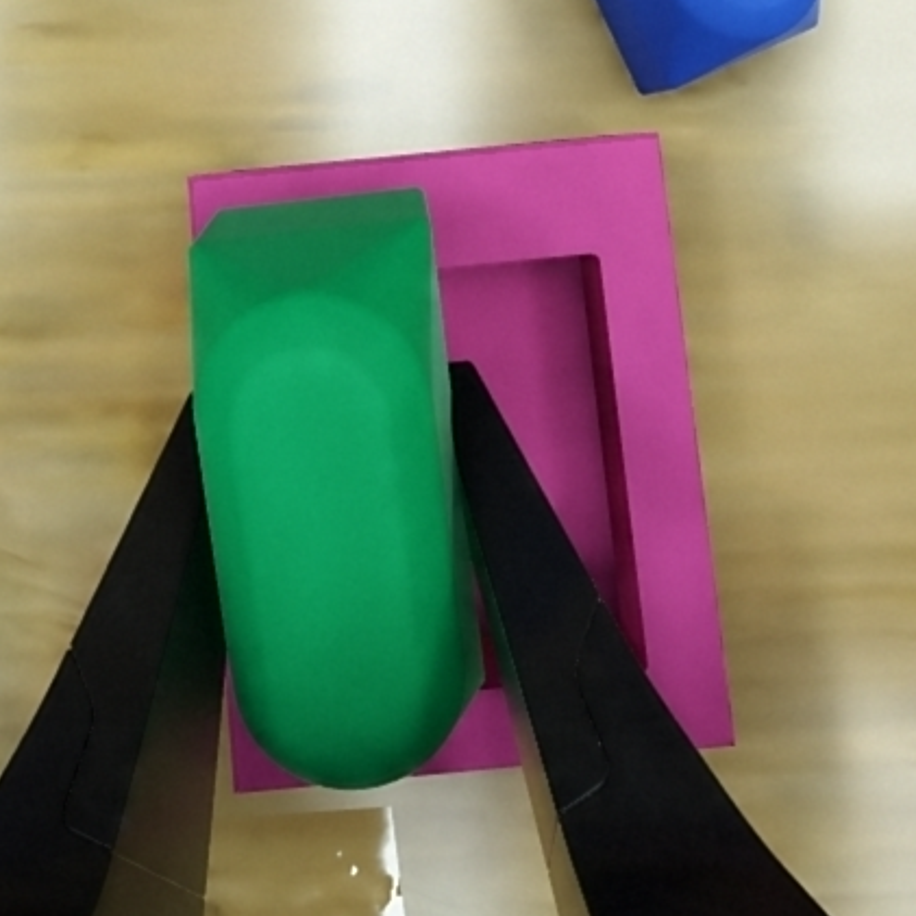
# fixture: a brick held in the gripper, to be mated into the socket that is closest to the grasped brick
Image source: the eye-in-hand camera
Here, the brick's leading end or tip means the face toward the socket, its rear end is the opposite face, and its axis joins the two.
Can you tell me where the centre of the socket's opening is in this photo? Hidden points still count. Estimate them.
(519, 468)
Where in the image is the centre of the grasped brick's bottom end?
(344, 404)
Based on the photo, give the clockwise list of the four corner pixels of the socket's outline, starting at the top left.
(395, 271), (599, 252), (649, 674), (436, 694)
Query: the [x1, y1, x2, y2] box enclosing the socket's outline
[395, 252, 649, 694]
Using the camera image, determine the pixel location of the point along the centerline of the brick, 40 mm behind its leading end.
(327, 570)
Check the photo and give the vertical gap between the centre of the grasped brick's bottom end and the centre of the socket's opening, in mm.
12 mm
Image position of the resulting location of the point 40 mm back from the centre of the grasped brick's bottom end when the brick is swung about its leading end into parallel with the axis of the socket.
(337, 505)
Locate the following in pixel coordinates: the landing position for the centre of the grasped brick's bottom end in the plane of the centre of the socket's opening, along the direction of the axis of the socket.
(346, 385)
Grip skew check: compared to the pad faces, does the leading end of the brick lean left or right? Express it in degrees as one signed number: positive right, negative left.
0
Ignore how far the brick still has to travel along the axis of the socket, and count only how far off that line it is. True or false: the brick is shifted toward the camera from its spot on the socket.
True
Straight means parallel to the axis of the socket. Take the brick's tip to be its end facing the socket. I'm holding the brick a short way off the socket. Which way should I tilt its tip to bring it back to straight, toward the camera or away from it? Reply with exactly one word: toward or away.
away
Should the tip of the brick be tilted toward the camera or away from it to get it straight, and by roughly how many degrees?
Away from the camera, 10°
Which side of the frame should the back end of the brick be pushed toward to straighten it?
Right
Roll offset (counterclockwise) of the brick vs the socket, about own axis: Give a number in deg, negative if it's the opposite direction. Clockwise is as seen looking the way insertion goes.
1
